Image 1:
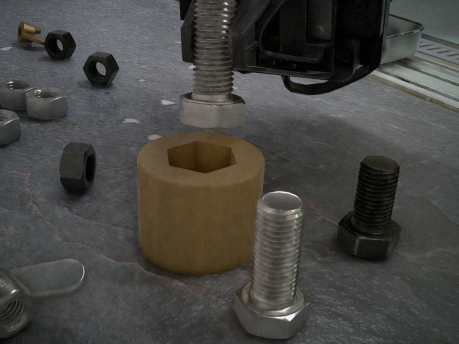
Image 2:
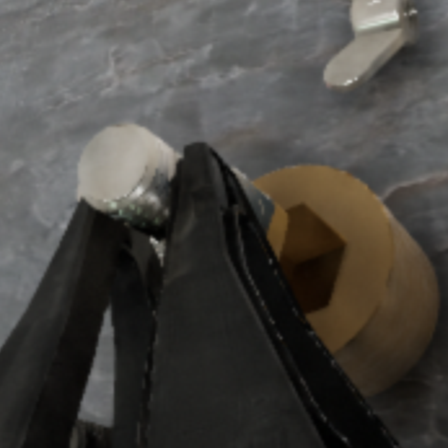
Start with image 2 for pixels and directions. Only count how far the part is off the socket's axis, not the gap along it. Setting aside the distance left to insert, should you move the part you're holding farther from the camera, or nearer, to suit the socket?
Nearer
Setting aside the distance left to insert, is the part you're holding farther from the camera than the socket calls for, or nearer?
Farther
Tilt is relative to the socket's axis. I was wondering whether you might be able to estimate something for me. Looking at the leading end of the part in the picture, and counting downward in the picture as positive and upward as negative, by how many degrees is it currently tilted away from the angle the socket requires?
-2°
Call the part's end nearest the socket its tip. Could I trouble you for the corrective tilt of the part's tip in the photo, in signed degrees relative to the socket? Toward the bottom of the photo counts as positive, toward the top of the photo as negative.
+2°
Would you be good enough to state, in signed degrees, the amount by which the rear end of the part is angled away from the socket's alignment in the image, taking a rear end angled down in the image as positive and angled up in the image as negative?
+2°
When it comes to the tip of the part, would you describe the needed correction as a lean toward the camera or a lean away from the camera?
Toward
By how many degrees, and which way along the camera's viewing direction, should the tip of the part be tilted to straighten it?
8° toward the camera
